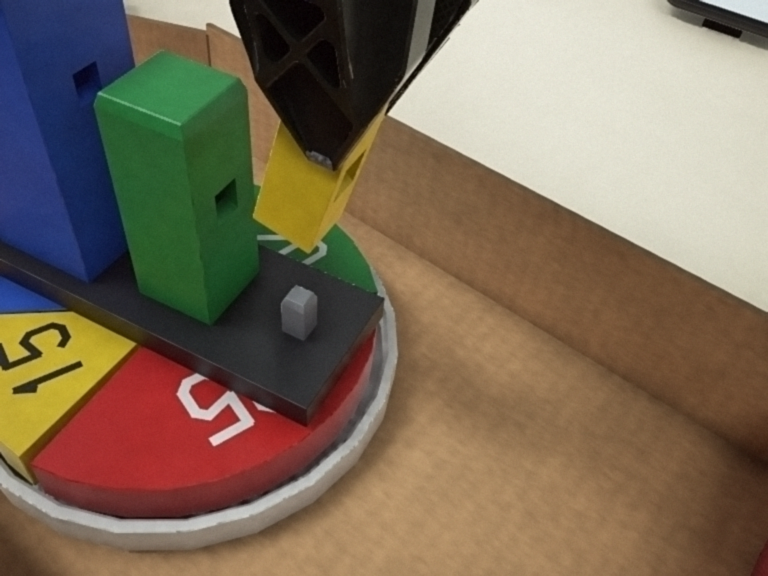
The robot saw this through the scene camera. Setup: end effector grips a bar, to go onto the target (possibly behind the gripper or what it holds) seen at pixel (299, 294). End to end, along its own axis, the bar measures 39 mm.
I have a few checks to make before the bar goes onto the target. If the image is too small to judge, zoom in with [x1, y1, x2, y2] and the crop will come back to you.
[150, 120, 390, 360]
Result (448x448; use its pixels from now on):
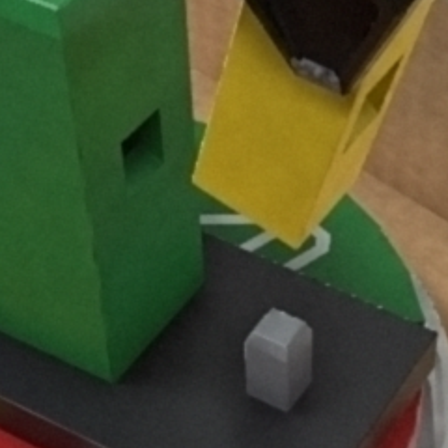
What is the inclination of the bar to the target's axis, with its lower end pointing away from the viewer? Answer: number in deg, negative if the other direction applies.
8
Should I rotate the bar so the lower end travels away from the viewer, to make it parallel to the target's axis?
no
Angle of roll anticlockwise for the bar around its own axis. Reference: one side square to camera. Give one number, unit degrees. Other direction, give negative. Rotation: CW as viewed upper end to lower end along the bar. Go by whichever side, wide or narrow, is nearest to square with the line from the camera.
-17
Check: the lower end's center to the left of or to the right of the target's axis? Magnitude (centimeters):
left, 0.02 cm
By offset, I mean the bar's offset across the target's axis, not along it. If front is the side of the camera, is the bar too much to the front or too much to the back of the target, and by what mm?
Too much to the front, 0.8 mm.
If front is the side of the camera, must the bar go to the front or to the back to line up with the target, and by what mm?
To the back, 0.8 mm.
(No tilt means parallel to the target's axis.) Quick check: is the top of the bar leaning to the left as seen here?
No.
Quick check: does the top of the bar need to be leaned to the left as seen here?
Yes.
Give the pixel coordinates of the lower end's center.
[275, 181]
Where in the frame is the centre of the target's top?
[278, 326]
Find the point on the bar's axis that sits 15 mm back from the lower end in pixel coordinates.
[308, 90]
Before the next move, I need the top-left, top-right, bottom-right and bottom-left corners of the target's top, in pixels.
[271, 303], [309, 320], [286, 349], [247, 332]
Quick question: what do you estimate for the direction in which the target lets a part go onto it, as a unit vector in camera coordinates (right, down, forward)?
[-0.08, 0.68, 0.73]
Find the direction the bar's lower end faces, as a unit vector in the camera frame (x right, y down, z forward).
[-0.32, 0.56, 0.77]
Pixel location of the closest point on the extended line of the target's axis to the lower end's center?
[277, 177]
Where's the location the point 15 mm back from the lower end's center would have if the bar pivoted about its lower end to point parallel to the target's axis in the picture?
[274, 74]
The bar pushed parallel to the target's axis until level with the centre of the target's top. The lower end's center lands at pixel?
[277, 331]
